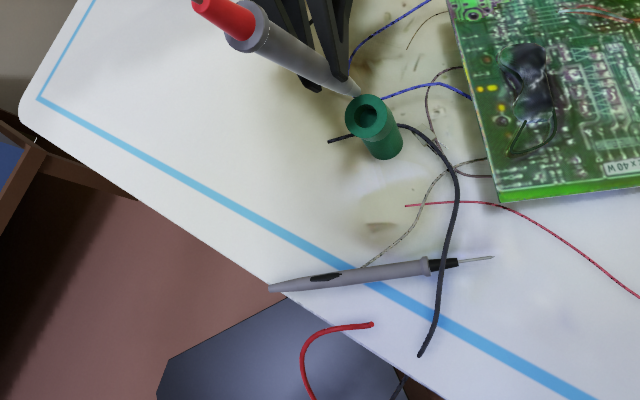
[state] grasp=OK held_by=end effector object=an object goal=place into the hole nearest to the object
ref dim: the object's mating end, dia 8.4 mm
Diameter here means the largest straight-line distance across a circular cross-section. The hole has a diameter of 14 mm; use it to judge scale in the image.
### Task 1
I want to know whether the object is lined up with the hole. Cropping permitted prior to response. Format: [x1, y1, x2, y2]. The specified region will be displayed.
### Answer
[310, 50, 420, 160]
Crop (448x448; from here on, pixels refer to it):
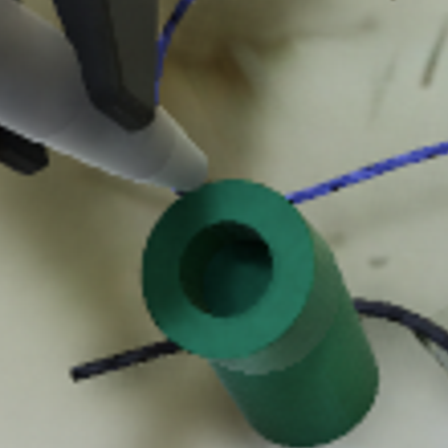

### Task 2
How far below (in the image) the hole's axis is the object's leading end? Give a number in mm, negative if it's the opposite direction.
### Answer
-13.4

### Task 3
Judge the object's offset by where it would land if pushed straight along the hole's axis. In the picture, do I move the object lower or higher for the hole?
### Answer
Move it lower in the picture.

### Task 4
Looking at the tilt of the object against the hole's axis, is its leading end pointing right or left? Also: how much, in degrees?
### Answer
Right, 1 degree

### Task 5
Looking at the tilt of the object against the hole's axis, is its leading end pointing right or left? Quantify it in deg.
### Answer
Right, 1 degree

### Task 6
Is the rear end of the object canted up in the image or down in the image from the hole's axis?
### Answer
Down

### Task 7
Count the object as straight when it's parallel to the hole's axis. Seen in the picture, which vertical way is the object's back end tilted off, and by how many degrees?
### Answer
Down, 3°

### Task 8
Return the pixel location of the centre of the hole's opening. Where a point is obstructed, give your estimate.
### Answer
[225, 269]

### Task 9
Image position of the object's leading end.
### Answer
[188, 170]

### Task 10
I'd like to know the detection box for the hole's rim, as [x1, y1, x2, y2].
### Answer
[179, 221, 272, 317]

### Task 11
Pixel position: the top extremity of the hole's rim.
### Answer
[225, 220]

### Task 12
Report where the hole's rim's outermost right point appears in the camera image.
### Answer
[273, 266]

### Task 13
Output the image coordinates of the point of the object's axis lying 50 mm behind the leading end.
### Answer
[71, 101]

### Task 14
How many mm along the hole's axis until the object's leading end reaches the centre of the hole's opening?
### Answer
6.0 mm

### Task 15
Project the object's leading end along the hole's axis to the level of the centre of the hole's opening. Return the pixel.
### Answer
[198, 179]

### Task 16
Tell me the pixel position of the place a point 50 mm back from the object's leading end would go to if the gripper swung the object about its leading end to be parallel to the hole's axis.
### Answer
[80, 75]
